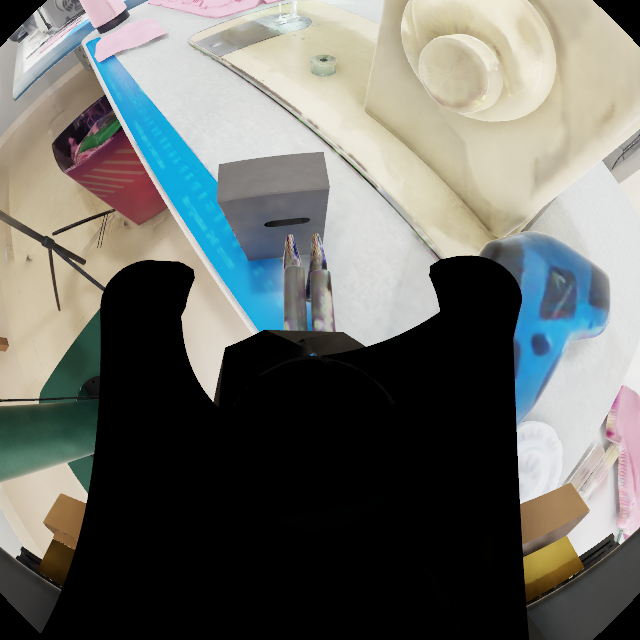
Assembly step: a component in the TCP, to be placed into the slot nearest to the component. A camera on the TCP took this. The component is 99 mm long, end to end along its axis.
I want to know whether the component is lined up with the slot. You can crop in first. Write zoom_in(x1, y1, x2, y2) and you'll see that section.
zoom_in(190, 190, 370, 370)
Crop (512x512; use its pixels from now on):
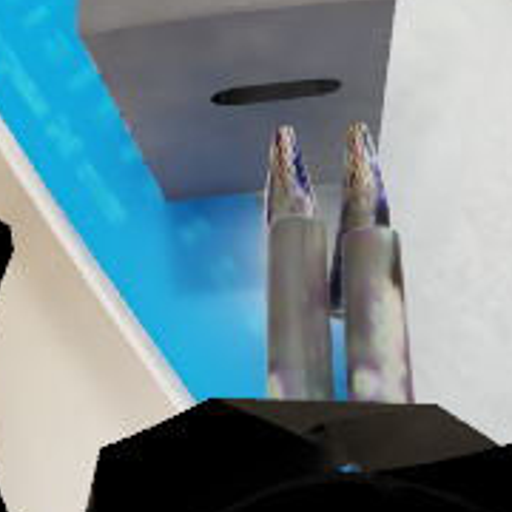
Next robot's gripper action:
Swing the component's tail end 4° right and 10° away from the camera, pivoting on its leading end. Move the component 5.6 mm left. Then push it straight in.
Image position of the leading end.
[320, 125]
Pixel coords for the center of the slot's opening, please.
[276, 92]
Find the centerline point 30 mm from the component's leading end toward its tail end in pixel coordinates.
[329, 328]
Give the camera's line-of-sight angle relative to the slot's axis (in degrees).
61°
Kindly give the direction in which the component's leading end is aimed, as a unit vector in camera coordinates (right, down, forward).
[-0.06, -0.94, 0.33]
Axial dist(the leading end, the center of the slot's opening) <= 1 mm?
No
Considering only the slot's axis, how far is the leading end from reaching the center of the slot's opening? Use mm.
6.0 mm
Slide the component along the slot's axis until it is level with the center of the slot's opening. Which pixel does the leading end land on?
[316, 87]
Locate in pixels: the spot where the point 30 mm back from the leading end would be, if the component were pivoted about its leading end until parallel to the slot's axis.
[345, 339]
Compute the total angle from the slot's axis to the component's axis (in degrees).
11°
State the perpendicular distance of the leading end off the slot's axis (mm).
5.6 mm
